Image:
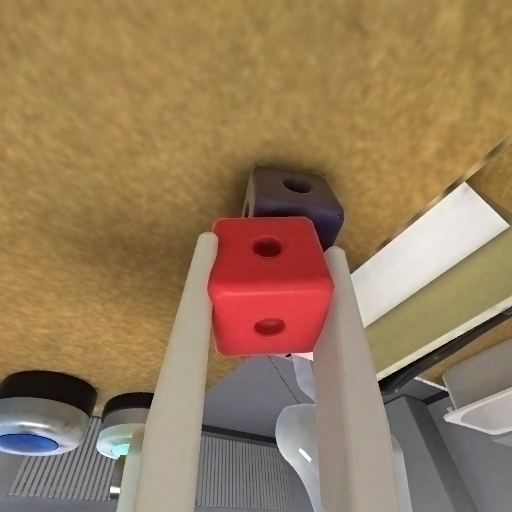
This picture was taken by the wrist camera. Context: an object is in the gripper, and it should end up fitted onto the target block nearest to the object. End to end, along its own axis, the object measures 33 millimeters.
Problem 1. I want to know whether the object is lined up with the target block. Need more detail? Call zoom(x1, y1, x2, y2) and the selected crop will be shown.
zoom(80, 150, 340, 410)
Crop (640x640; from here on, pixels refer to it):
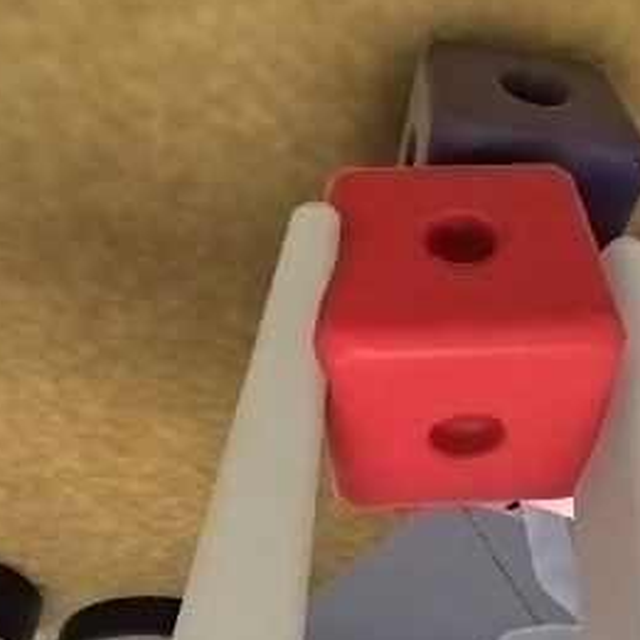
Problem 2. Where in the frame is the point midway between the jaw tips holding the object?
(463, 249)
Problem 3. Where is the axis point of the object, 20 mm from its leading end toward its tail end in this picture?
(458, 351)
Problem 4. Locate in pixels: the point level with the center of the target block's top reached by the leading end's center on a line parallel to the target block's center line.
(445, 236)
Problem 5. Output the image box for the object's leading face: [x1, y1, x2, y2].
[329, 157, 568, 328]
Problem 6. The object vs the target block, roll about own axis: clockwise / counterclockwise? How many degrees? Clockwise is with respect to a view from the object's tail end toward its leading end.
11° counterclockwise
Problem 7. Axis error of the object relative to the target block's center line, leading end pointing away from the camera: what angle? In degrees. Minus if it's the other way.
-1
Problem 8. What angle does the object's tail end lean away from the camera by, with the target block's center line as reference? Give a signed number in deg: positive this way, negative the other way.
1
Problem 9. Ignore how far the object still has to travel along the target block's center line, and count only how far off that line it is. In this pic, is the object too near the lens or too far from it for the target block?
Too near
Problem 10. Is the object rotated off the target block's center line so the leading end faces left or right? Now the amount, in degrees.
0°
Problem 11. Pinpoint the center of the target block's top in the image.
(521, 236)
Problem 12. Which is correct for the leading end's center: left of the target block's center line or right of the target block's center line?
left
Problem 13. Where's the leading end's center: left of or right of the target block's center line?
left
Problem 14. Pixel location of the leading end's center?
(446, 250)
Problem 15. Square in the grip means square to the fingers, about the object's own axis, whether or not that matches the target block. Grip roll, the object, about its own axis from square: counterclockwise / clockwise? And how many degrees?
9° counterclockwise
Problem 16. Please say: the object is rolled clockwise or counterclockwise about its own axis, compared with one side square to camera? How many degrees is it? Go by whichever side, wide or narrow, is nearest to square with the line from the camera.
6° clockwise
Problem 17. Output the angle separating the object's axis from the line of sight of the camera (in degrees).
41
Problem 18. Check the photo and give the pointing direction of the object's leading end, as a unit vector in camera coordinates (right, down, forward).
[-0.06, -0.66, 0.75]
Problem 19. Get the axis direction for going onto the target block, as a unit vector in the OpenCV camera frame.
[-0.06, -0.65, 0.76]
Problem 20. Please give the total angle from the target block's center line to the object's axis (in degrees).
1
